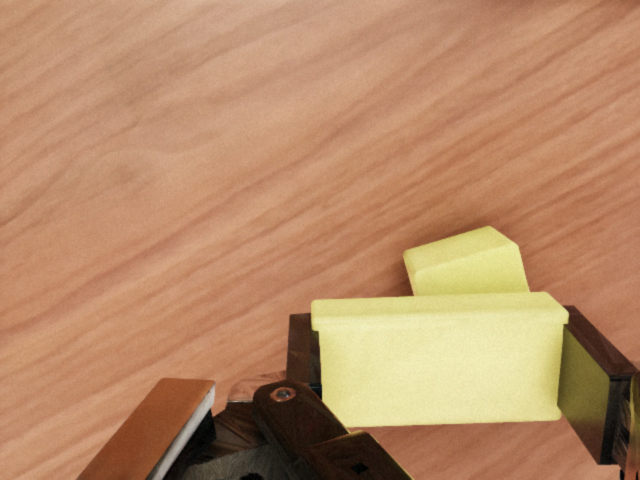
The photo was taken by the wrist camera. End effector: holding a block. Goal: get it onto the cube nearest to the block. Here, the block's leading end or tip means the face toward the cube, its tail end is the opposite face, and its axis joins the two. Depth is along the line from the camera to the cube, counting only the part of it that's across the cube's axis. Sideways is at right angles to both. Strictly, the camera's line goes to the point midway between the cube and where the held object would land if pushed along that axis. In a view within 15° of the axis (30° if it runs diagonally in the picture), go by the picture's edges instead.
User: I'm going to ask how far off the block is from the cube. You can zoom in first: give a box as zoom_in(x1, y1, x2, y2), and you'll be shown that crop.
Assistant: zoom_in(240, 130, 590, 480)
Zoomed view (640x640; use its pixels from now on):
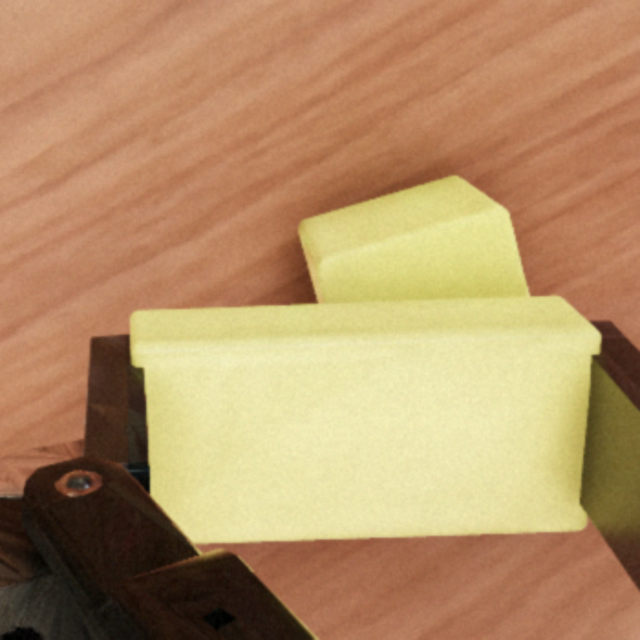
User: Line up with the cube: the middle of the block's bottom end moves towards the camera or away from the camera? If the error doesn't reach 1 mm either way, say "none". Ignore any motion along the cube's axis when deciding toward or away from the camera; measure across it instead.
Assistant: towards
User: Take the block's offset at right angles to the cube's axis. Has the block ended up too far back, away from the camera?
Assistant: Yes
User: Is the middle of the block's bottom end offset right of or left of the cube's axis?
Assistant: left
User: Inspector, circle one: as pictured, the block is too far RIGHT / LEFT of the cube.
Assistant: Left
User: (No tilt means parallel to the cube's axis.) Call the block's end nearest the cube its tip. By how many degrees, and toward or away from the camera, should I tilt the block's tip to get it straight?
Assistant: 5 degrees, away from the camera.
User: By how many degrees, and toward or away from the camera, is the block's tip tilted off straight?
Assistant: 5 degrees, toward the camera.
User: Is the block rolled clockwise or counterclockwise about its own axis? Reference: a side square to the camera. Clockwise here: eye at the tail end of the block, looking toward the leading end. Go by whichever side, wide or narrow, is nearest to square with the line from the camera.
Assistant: clockwise
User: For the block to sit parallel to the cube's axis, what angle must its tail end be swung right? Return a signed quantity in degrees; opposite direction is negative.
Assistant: -1
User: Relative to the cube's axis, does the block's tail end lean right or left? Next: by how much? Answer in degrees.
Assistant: right, 1°
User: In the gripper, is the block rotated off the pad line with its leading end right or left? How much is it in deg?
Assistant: 0°
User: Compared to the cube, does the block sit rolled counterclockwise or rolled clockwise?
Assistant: clockwise
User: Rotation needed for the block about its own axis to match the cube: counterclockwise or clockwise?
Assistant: counterclockwise
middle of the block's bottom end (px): x=344, y=395
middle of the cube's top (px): x=434, y=325
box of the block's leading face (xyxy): [129, 292, 562, 494]
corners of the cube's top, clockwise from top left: x=309, y=261, x=508, y=202, x=559, y=389, x=364, y=444
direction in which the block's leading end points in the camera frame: [-0.02, -0.25, 0.97]
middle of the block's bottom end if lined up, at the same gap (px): x=443, y=338
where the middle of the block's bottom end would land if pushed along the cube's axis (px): x=339, y=381
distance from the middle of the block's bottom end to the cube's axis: 16.1 mm
